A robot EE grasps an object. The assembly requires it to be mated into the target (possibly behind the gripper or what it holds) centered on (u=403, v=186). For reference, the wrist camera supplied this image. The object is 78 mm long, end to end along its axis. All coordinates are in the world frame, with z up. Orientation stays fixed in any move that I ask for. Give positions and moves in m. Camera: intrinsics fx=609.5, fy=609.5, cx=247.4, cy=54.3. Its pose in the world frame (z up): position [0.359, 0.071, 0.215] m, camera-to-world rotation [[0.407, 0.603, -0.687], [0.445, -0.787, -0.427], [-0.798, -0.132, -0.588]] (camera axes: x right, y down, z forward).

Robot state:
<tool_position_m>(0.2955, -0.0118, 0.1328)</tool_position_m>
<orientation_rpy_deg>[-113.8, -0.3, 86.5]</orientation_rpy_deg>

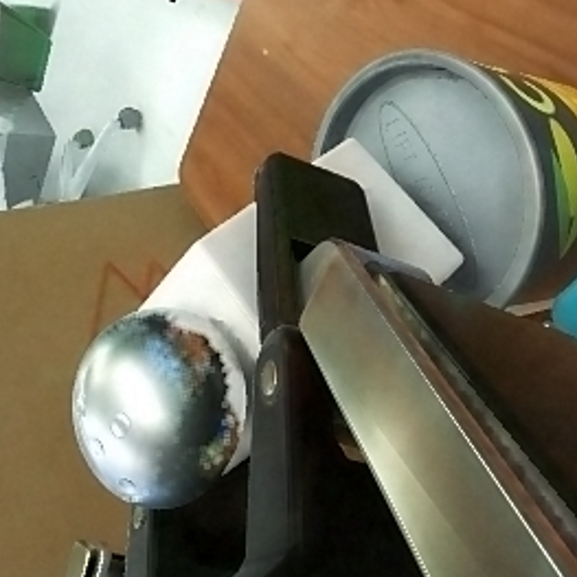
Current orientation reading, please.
[-113.8, -0.3, 86.5]
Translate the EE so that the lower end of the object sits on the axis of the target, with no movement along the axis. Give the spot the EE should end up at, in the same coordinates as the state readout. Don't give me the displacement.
(0.2916, 0.0011, 0.1328)
